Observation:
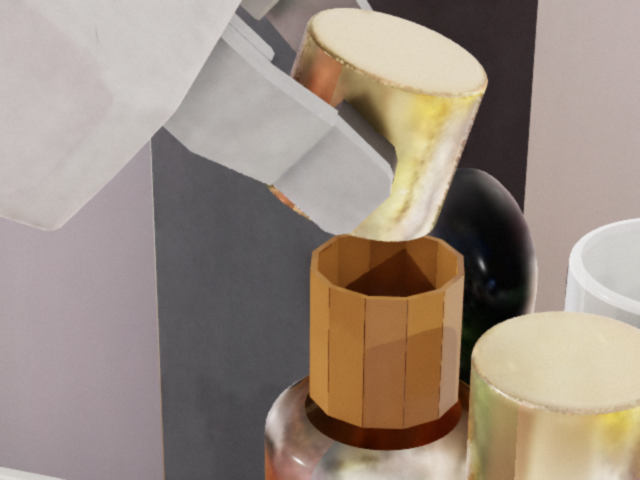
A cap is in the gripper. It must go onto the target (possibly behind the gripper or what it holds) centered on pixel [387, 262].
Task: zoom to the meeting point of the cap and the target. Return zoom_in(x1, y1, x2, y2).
zoom_in(140, 0, 500, 360)
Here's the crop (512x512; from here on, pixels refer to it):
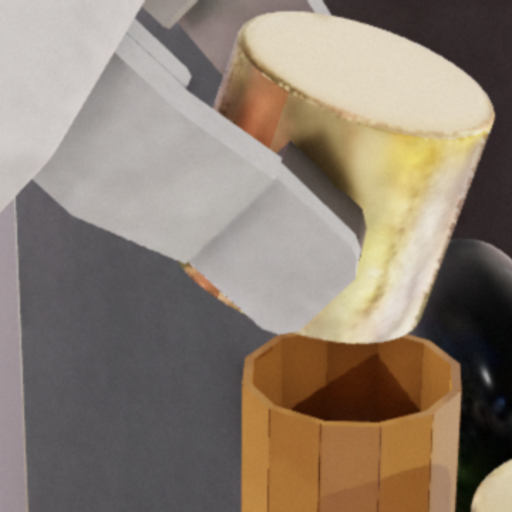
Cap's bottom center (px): (296,273)
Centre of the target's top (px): (352,372)
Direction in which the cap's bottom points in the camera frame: [-0.29, 0.84, 0.45]
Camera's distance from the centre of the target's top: 36.3 cm
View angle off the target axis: 63°
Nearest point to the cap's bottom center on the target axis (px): (354,276)
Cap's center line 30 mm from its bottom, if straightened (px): (299,85)

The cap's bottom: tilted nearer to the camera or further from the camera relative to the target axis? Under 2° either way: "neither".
neither

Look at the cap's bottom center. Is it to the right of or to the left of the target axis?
Left

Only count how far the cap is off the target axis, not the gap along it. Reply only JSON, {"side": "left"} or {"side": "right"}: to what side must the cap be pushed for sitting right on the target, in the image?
{"side": "right"}

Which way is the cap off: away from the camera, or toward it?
away

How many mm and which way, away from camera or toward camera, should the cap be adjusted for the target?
1 mm toward the camera.

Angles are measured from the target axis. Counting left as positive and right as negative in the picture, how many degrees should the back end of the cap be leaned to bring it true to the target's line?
17°
